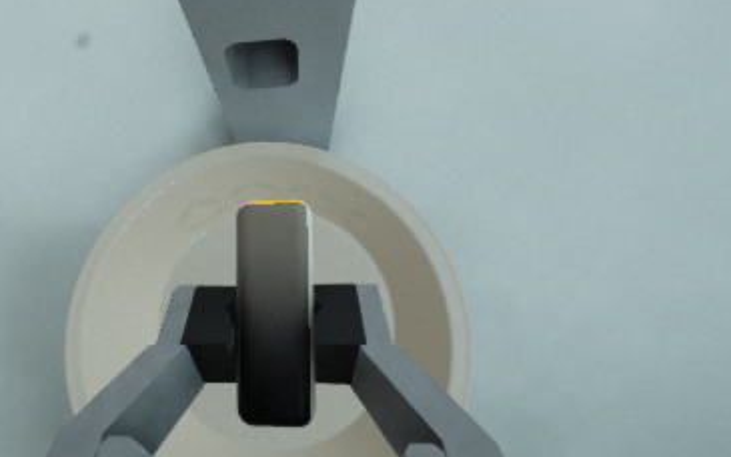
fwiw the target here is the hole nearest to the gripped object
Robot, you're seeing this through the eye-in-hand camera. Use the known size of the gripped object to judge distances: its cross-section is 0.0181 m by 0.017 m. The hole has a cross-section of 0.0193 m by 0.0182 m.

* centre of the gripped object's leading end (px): (274, 204)
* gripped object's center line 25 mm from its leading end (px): (276, 304)
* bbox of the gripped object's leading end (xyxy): [237, 197, 307, 211]
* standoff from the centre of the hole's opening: 3.98 cm
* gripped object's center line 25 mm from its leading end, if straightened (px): (276, 304)
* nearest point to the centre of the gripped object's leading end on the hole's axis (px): (265, 206)
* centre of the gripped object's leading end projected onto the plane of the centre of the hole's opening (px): (272, 64)
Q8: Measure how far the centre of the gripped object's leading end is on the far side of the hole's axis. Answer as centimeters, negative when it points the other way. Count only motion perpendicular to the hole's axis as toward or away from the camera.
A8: -0.09
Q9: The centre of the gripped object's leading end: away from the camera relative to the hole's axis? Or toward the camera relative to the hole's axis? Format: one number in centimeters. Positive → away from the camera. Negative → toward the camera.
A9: -0.09
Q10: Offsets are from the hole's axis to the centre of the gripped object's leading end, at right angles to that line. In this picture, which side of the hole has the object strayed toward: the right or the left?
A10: It has strayed toward the right.
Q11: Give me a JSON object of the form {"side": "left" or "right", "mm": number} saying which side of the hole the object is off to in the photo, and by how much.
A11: {"side": "right", "mm": 2.5}
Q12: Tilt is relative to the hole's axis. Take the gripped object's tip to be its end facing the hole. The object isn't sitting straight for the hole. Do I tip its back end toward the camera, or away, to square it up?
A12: Toward
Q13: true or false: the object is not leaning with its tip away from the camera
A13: true
